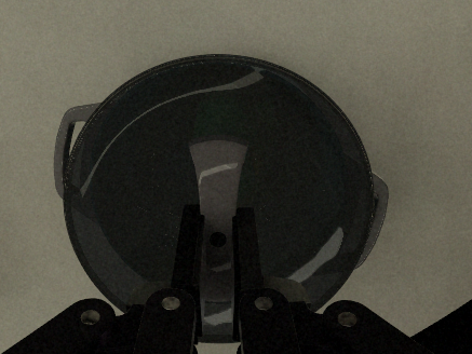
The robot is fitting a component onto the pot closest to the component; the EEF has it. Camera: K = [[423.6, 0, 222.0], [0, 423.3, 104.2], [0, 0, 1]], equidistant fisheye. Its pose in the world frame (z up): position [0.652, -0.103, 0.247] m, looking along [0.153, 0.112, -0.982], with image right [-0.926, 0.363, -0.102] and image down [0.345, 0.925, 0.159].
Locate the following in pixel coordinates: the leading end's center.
(218, 215)
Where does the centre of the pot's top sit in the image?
(213, 195)
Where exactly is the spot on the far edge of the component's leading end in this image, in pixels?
(181, 334)
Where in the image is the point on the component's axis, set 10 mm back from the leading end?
(218, 227)
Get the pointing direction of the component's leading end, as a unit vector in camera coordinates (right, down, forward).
[0.00, -0.14, 0.99]
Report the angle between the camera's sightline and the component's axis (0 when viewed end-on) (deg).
23
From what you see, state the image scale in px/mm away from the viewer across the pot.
2.2
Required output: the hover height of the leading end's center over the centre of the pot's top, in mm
27.4
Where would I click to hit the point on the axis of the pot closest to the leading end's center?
(204, 223)
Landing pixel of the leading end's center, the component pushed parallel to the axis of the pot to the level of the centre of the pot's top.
(225, 188)
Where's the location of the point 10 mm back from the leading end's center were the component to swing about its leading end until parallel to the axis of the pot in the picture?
(215, 227)
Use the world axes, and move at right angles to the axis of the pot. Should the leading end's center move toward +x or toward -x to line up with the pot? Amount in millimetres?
5.9 mm +x
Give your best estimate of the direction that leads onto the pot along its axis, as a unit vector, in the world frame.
[0.00, 0.00, -1.00]
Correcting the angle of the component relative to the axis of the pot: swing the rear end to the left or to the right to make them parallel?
Left
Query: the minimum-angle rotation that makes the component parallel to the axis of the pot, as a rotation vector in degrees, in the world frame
[1, 6, 0]
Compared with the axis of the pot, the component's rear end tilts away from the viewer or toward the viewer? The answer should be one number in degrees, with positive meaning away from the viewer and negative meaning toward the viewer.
-3
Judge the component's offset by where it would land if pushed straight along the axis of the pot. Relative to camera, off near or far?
Near
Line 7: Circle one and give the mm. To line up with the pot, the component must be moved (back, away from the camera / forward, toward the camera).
Back, away from the camera, 4.6 mm
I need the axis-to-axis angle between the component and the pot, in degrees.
6
